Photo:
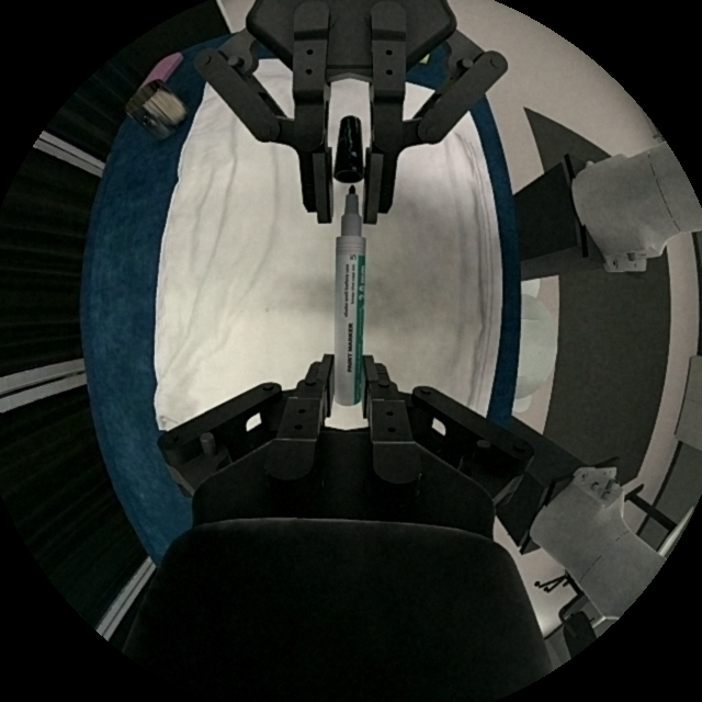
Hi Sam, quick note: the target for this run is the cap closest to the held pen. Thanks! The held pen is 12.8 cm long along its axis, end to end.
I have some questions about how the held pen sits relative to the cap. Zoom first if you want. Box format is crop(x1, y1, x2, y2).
crop(290, 130, 400, 240)
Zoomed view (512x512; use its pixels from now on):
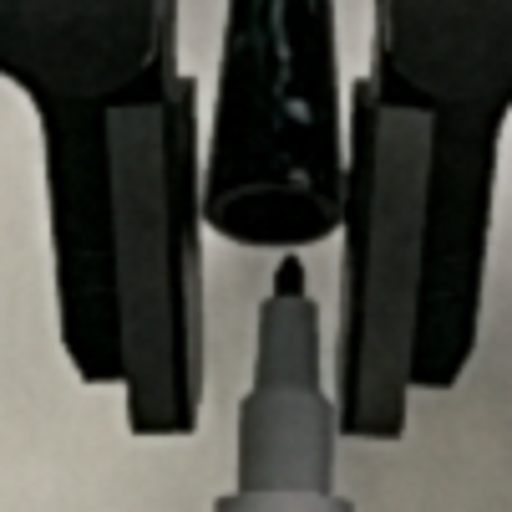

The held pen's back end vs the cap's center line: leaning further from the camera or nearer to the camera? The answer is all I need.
Further

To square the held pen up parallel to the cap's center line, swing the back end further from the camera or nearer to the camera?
Nearer

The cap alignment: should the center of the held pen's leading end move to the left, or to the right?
Left

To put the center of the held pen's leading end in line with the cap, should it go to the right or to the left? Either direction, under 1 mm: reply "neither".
Left

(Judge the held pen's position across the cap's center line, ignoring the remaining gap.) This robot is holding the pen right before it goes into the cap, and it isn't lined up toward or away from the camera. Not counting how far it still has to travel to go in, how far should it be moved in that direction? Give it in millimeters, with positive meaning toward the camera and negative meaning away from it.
+8 mm

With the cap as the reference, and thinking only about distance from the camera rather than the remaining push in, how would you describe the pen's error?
Further from the camera than the target

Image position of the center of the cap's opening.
(273, 216)

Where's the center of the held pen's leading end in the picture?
(290, 254)

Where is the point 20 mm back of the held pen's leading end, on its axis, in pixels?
(286, 408)

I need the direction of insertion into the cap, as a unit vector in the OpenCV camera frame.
[0.02, -0.99, -0.13]

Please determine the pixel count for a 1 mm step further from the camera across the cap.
4.2

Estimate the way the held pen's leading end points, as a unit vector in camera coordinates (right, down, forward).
[0.02, -0.96, -0.28]

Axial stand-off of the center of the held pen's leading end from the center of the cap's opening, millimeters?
1 mm

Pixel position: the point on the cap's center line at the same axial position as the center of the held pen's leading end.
(273, 224)

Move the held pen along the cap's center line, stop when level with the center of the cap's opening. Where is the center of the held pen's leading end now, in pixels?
(290, 247)
